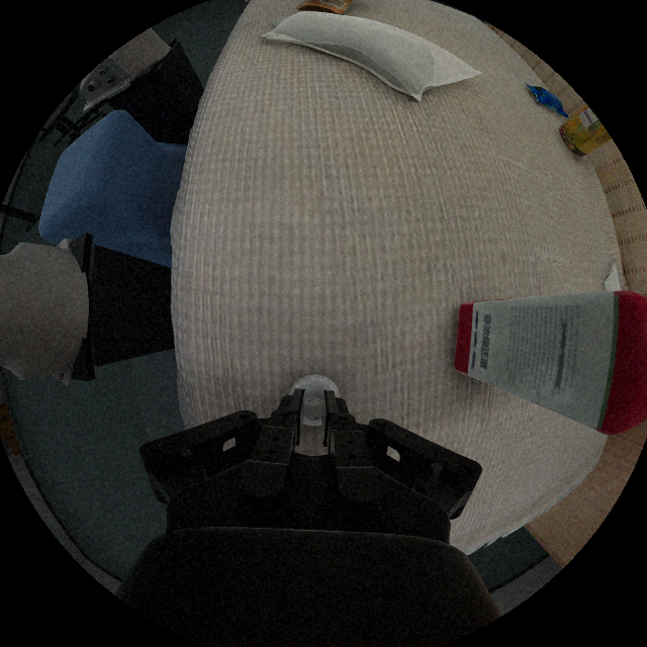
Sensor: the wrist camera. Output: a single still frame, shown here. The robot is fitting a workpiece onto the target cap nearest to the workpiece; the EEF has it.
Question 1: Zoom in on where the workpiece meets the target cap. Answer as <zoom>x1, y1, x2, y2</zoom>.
<zoom>260, 340, 370, 450</zoom>
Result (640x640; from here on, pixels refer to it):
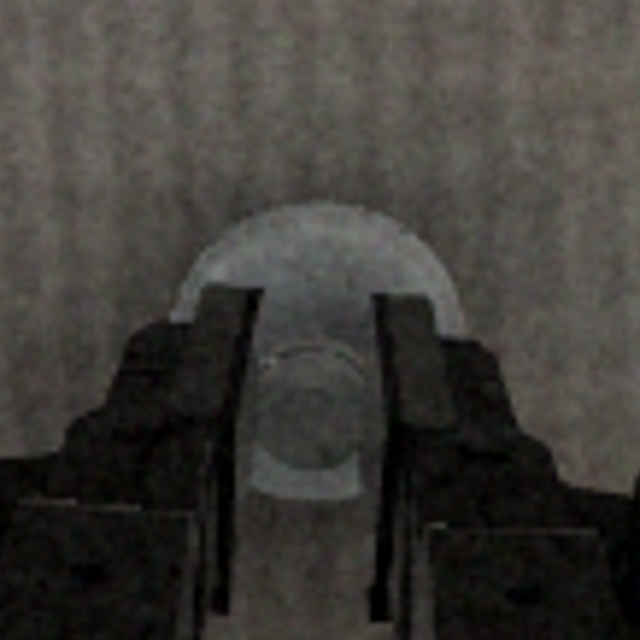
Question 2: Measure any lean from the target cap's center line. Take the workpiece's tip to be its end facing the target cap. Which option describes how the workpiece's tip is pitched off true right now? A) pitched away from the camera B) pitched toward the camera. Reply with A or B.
B
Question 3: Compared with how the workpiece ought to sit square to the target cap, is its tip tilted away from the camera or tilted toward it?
Toward it
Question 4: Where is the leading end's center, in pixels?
(313, 385)
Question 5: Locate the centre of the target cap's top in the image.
(315, 372)
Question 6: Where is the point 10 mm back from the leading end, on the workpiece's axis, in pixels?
(310, 429)
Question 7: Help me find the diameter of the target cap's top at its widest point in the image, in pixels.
299 px
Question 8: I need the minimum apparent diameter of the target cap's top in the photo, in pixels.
271 px
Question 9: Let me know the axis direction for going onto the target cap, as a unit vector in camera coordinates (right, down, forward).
[-0.01, -0.03, 1.00]
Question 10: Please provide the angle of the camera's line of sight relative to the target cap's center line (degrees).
21°
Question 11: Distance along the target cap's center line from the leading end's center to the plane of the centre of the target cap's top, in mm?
4.4 mm
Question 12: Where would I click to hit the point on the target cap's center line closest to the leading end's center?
(314, 385)
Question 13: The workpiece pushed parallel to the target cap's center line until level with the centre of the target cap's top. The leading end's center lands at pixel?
(314, 372)
